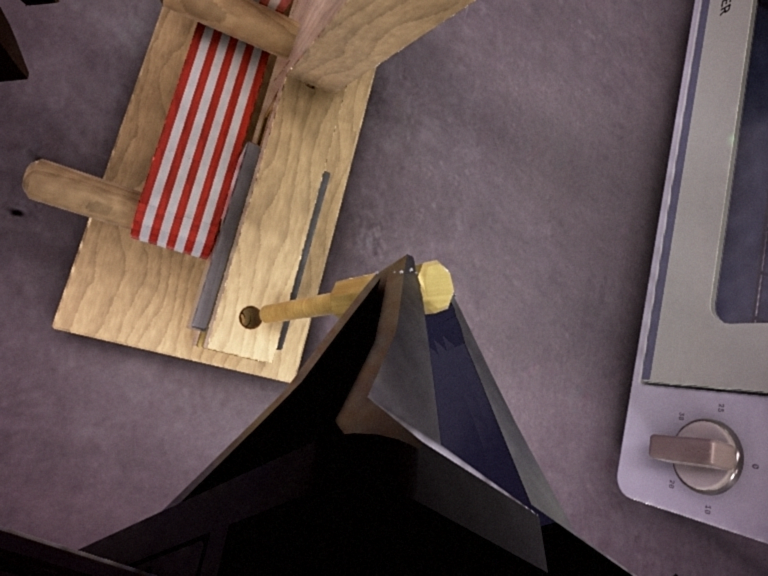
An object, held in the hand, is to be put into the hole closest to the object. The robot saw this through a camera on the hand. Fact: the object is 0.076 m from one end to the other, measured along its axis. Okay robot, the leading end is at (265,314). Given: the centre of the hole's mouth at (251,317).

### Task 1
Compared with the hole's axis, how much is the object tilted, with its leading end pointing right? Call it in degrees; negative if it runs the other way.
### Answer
-19
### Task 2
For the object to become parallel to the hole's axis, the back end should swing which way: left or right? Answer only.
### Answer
Left
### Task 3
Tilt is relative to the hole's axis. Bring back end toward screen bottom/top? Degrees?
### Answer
Toward screen bottom, 3°
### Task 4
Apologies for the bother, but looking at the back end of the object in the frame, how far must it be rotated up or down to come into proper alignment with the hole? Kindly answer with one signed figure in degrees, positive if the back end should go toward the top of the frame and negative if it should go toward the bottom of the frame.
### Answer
-3°
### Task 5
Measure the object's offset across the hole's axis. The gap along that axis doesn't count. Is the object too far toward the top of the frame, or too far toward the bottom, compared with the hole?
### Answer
Too far toward the top
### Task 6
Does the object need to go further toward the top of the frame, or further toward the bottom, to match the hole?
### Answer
Further toward the bottom
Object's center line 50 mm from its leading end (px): (364,298)
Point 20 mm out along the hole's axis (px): (262,315)
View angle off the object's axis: 31°
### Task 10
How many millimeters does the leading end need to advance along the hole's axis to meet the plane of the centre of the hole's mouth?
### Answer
Can't tell exactly from nearly end-on: about 0 to 9 mm. A look from the side would settle it.
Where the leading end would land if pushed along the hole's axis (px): (262,315)
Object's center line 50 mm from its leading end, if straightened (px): (305,307)
